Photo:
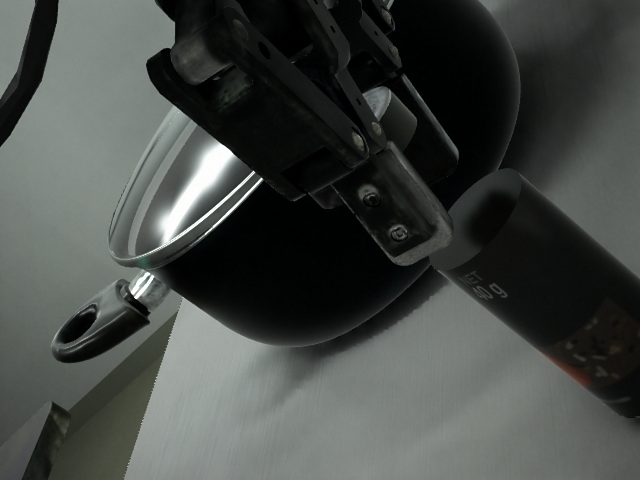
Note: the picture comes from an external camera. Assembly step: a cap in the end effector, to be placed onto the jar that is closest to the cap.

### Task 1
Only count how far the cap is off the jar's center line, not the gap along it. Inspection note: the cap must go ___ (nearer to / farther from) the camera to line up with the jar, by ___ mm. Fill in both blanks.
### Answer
Nearer to, 6 mm
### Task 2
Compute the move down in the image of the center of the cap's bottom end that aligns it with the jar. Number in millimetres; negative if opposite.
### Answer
-7
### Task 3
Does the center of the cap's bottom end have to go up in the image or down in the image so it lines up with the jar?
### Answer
up
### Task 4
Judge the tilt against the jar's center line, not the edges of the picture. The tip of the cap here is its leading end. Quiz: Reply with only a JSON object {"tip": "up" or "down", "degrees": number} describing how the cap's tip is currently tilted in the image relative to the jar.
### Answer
{"tip": "down", "degrees": 6}
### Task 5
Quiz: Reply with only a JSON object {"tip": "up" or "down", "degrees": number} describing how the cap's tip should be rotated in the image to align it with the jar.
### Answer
{"tip": "up", "degrees": 6}
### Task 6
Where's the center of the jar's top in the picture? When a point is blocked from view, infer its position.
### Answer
x=473, y=218
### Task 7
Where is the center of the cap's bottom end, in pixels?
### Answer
x=367, y=161
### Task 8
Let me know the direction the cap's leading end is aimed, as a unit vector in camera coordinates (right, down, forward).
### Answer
[0.68, 0.66, 0.32]
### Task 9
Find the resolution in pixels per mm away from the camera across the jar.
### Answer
1.3
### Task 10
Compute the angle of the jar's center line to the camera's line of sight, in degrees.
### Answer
65°
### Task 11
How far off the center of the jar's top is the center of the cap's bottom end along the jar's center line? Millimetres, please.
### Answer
38 mm
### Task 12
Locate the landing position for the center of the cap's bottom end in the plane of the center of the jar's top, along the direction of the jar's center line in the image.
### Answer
x=452, y=231
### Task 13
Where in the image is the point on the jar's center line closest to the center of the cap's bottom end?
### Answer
x=387, y=146
